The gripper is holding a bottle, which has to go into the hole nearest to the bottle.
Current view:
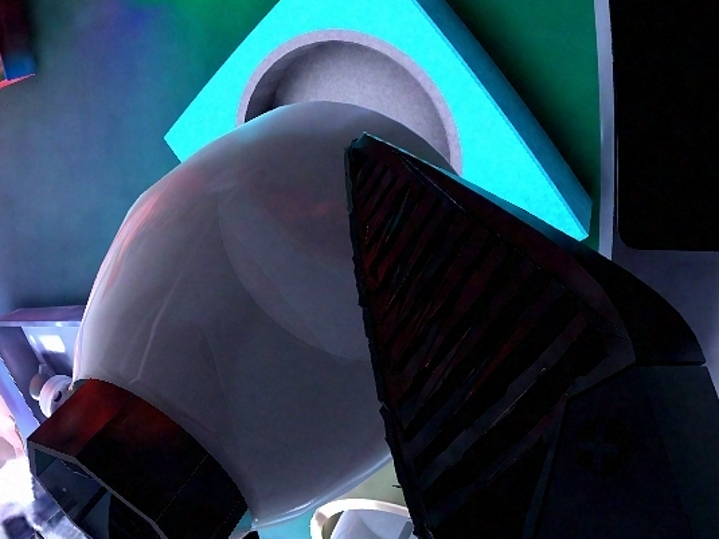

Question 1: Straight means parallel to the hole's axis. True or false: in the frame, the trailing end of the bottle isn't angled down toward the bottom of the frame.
False
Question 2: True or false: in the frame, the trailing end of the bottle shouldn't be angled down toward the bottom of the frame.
True
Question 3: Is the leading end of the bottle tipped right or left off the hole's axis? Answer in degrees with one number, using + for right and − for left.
-3
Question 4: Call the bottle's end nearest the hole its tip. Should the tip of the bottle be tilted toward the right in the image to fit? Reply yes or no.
yes
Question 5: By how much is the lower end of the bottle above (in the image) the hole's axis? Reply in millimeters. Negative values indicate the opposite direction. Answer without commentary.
-7
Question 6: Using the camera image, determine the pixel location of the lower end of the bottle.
(341, 243)
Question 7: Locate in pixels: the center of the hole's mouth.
(338, 156)
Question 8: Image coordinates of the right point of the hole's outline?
(450, 171)
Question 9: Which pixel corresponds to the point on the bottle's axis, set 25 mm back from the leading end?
(290, 303)
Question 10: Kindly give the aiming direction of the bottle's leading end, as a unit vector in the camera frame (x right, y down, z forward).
[0.35, -0.45, 0.82]
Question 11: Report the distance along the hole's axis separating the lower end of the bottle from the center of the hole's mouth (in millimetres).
40
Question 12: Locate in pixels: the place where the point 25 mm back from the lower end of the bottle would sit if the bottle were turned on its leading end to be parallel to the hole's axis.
(284, 297)
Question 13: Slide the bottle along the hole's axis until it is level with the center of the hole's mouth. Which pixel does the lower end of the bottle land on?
(403, 187)
